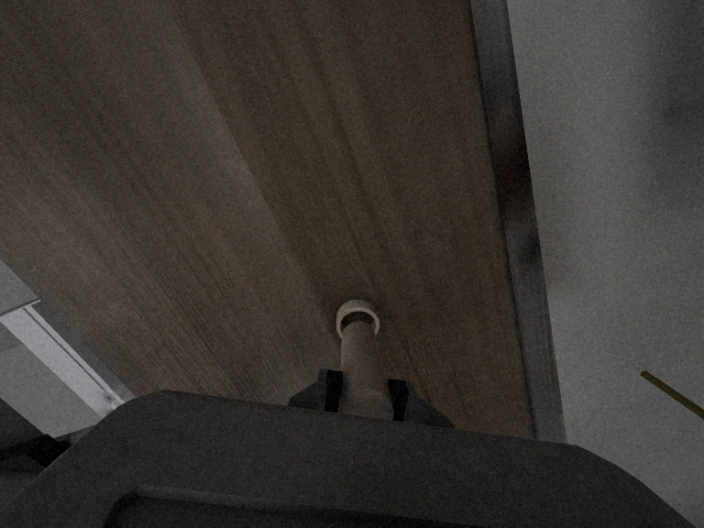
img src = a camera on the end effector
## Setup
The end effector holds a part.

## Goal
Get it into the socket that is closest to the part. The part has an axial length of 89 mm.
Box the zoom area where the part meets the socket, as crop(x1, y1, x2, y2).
crop(240, 270, 490, 520)
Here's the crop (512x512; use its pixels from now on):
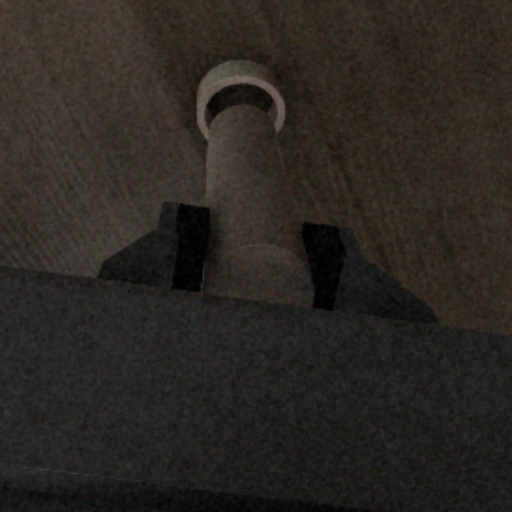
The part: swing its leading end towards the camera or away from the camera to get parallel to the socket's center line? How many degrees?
11° towards
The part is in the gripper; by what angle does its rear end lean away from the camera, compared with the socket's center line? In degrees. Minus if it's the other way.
-11
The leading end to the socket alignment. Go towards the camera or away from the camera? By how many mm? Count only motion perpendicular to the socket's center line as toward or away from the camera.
3.2 mm towards
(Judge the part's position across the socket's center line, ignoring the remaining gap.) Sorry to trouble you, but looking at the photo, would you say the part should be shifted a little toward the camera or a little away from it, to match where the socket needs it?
toward
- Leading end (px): [241, 135]
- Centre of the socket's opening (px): [240, 114]
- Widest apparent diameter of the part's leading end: 68 px
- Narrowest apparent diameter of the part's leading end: 63 px
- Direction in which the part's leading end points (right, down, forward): [-0.02, -0.19, 0.98]
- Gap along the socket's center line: 10.4 mm
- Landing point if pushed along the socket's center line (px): [240, 120]
